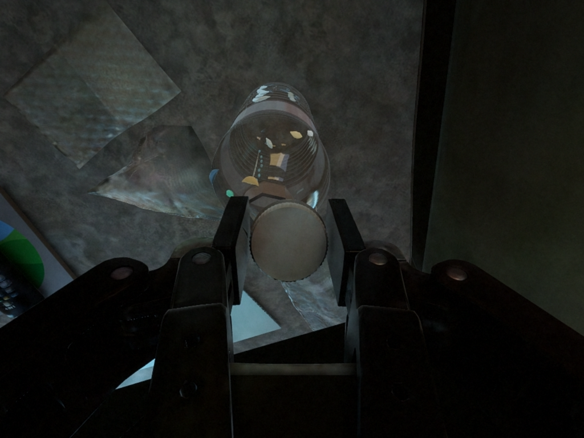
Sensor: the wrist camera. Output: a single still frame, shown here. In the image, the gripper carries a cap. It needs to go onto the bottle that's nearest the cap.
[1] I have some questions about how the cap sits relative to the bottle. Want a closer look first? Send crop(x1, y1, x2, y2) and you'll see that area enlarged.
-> crop(220, 110, 410, 300)
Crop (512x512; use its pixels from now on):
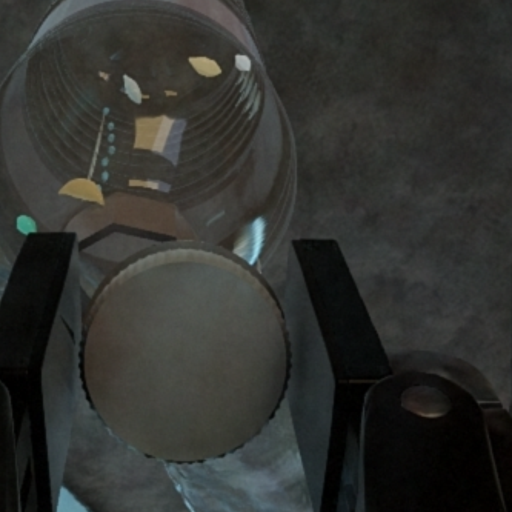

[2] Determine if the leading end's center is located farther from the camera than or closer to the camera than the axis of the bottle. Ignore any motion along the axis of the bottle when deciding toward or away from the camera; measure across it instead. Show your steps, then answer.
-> Leading end at (184, 342), bottle at (127, 294)
Gap along the axis ≈ 7.9 mm
Pushed straight on, it lands at (183, 315)
Its miss has a component of 19.1 px farther from the camera
Scale that way ≈ 5.52 px/mm
Offset = 19.1 / 5.52 = 3.5 mm
Final answer: farther

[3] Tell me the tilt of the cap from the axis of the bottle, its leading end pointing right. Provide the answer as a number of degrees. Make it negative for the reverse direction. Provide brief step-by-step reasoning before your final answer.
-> Leading end at (184, 342)
10 mm back along its center line: (185, 354)
If it were straight, that would be at (185, 381)
The difference has a component of 1.4 px left
At about 7.21 px/mm, that's 1.4 / 7.21 = 0.2 mm
Its tail end leans asin(0.2 / 10) = 1° that way, so its leading end points right
Final answer: 1

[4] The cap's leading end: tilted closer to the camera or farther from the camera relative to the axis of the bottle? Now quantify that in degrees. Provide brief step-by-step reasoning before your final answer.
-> Leading end at (184, 342)
10 mm back along its center line: (185, 354)
If it were straight, that would be at (185, 381)
The difference has a component of 23.5 px closer to the camera
At about 5.96 px/mm, that's 23.5 / 5.96 = 3.9 mm
Its tail end leans asin(3.9 / 10) = 23° that way, so its leading end points farther from the camera
Final answer: farther, 23 degrees
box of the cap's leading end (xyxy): [82, 240, 285, 441]
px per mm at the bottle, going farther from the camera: 5.6
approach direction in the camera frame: [-0.02, -0.50, 0.87]
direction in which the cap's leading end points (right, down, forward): [-0.02, -0.11, 0.99]
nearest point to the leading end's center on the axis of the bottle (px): (125, 321)
